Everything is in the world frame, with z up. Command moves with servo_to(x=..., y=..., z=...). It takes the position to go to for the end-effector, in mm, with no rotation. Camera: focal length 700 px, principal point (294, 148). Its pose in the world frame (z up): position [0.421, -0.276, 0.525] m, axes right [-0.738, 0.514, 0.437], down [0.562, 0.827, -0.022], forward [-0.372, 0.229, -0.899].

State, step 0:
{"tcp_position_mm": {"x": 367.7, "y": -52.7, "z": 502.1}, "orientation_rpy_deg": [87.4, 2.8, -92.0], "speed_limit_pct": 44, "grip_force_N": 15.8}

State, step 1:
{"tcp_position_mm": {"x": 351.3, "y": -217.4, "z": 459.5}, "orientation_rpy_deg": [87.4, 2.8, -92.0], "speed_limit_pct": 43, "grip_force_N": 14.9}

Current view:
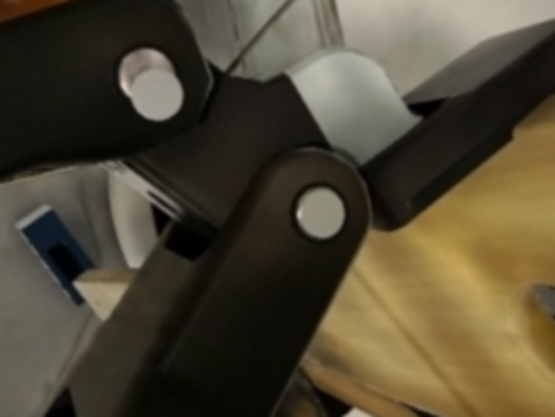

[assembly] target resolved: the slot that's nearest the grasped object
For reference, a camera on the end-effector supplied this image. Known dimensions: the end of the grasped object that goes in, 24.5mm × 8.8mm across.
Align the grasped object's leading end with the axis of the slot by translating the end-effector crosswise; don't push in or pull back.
servo_to(x=347.4, y=-213.5, z=459.5)

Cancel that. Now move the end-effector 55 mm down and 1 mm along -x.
servo_to(x=350.3, y=-217.4, z=404.5)

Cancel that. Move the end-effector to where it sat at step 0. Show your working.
Now at {"x": 351.3, "y": -217.4, "z": 459.5}
Move by {"x": 16.4, "y": 164.7, "z": 42.6}
x: 351.3 + 16.4 = 367.7
y: -217.4 + 164.7 = -52.7
z: 459.5 + 42.6 = 502.1
Final answer: servo_to(x=367.7, y=-52.7, z=502.1)

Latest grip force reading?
14.9 N
